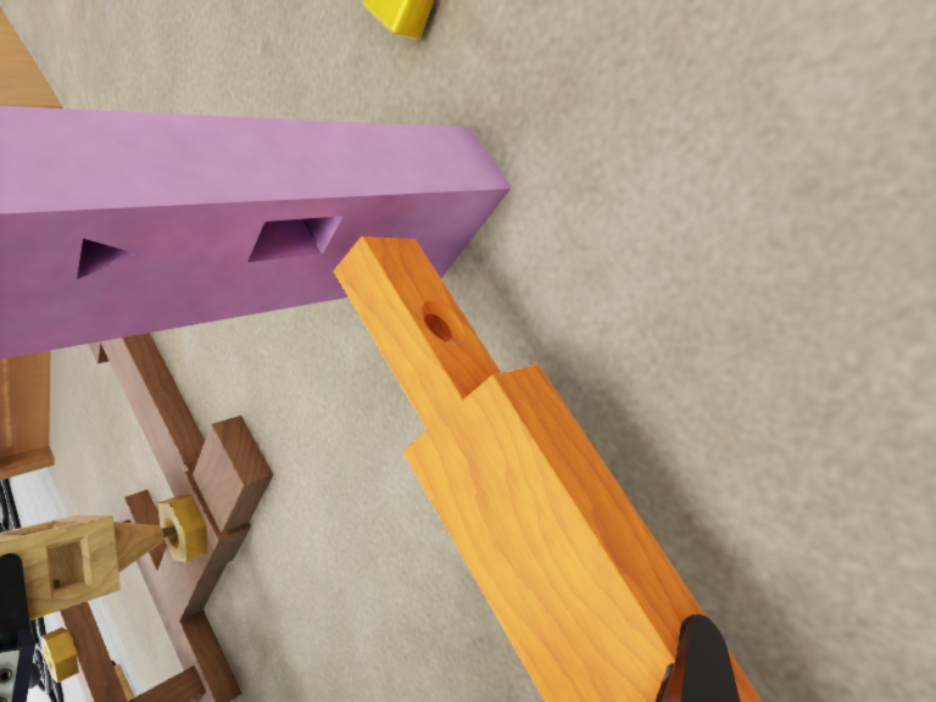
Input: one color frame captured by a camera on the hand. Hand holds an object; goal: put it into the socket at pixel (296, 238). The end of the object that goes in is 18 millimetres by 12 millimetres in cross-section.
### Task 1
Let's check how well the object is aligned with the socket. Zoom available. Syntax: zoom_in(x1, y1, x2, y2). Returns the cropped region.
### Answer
zoom_in(180, 120, 550, 490)
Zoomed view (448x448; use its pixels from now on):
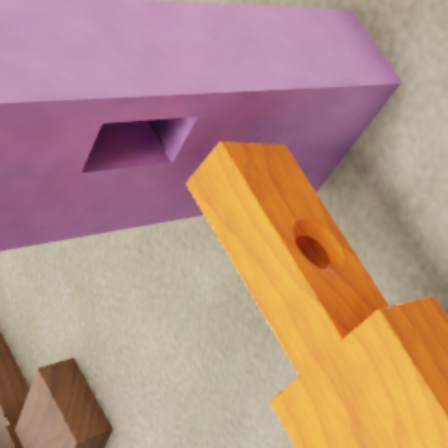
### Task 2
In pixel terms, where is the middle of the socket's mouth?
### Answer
[140, 144]
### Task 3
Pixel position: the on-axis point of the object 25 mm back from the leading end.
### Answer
[301, 269]
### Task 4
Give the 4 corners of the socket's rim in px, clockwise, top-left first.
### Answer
[102, 123], [197, 116], [172, 162], [81, 172]
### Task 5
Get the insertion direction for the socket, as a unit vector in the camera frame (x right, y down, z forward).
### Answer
[-0.51, -0.82, 0.28]
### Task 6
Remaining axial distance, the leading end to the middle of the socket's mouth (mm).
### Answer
7.1 mm
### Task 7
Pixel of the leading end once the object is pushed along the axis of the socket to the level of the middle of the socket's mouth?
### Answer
[218, 134]
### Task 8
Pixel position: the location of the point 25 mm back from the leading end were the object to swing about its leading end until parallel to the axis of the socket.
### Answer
[300, 269]
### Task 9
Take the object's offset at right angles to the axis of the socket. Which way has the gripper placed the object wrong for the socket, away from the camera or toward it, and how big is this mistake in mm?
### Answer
Away from the camera, 10.2 mm.
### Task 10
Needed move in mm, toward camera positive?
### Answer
10.2 mm
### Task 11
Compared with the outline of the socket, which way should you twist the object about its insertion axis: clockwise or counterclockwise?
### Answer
Twist it counterclockwise.
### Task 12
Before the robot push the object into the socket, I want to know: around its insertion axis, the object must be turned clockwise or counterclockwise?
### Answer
Counterclockwise
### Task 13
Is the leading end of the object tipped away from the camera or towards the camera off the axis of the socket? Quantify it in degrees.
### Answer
0°
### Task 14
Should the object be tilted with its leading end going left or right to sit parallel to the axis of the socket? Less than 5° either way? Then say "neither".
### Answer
neither
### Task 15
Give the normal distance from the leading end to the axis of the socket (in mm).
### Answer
16.9
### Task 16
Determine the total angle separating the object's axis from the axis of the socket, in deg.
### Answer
1
